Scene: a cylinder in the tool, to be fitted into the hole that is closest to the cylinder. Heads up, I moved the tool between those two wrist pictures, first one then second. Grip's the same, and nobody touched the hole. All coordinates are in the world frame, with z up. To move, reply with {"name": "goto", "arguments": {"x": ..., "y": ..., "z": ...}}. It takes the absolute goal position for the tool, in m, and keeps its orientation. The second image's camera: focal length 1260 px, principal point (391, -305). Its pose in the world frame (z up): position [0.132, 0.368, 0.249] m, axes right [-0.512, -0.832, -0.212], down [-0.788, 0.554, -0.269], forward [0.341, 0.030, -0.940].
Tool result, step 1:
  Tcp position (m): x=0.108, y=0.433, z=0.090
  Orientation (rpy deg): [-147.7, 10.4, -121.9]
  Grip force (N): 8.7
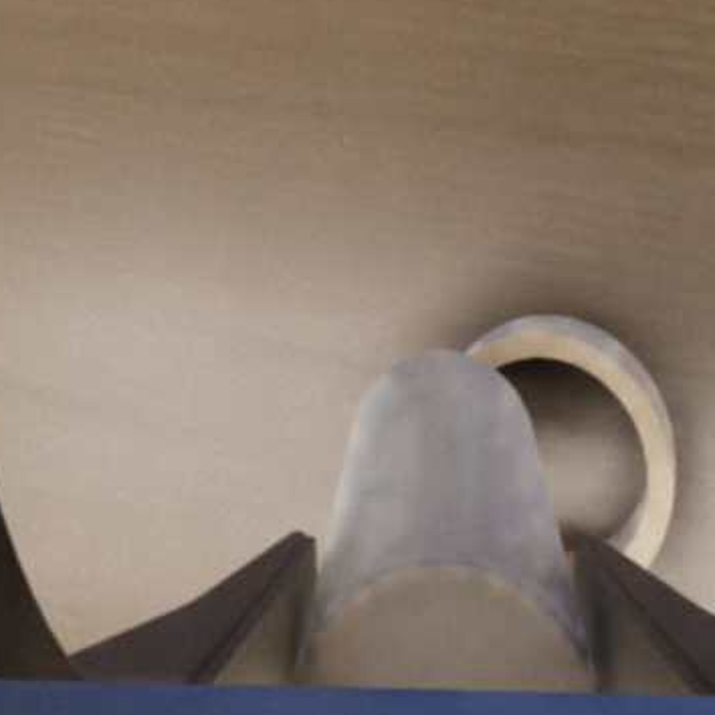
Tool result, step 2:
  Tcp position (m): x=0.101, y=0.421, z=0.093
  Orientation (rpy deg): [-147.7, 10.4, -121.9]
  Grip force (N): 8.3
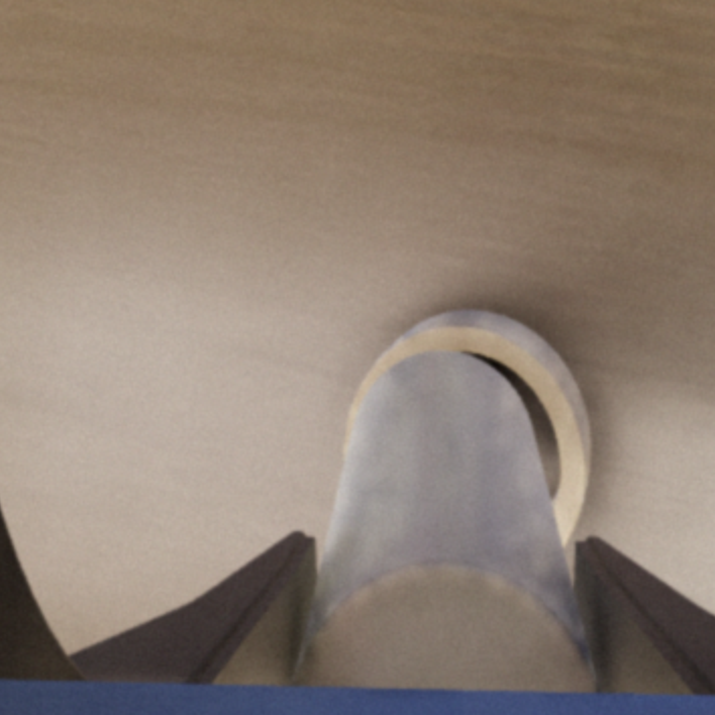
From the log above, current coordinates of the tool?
x=0.101, y=0.421, z=0.093
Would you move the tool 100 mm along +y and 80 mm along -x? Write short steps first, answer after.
Now at x=0.101, y=0.421, z=0.093
Move by x=-0.080, y=0.100, z=0.000
x: 0.101 - 0.080 = 0.021
y: 0.421 + 0.100 = 0.521
z: 0.093 + 0.000 = 0.093
So: {"name": "goto", "arguments": {"x": 0.021, "y": 0.521, "z": 0.093}}
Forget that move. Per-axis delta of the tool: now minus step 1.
x=-0.007, y=-0.012, z=0.003
